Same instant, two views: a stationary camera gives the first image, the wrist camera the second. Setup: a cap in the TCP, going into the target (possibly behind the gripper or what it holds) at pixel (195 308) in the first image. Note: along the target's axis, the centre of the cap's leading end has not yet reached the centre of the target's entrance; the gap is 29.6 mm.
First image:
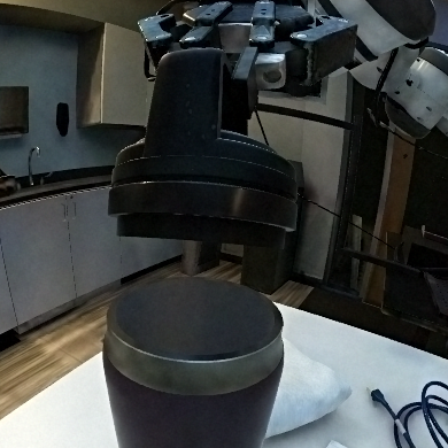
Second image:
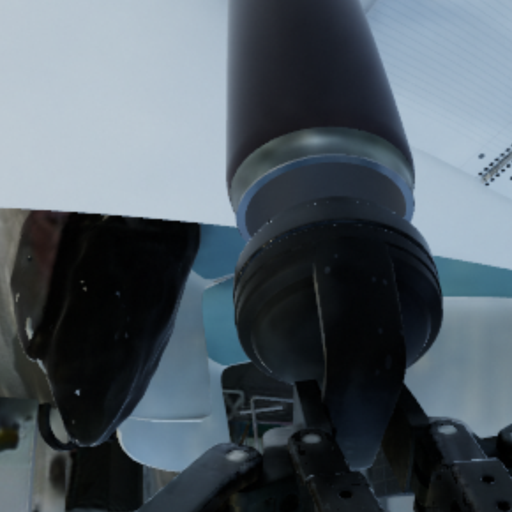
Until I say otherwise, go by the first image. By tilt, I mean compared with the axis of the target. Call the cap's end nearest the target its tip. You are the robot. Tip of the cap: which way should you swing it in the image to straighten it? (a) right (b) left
a

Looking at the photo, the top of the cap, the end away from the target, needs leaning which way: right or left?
left

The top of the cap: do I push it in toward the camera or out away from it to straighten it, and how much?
In toward the camera, 14 degrees

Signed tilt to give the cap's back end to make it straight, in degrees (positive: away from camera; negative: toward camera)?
-14°

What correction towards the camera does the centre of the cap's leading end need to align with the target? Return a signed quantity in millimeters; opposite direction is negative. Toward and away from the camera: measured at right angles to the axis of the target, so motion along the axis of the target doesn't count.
5.5

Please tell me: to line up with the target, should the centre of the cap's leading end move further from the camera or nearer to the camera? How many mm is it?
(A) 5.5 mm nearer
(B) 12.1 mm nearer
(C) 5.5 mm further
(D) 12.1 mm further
A

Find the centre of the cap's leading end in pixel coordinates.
(200, 240)

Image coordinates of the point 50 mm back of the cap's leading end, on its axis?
(209, 127)

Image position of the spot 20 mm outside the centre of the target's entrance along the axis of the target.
(197, 265)

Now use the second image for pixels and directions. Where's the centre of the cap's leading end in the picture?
(333, 268)

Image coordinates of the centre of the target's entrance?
(326, 218)

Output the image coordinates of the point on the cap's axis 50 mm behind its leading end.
(346, 371)

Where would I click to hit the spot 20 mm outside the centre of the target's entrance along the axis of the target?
(331, 256)

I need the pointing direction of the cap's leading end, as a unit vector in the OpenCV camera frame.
[0.01, -0.78, 0.62]

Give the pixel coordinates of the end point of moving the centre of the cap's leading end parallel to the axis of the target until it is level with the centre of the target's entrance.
(325, 210)

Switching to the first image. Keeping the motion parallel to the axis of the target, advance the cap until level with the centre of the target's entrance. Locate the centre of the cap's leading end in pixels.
(197, 303)
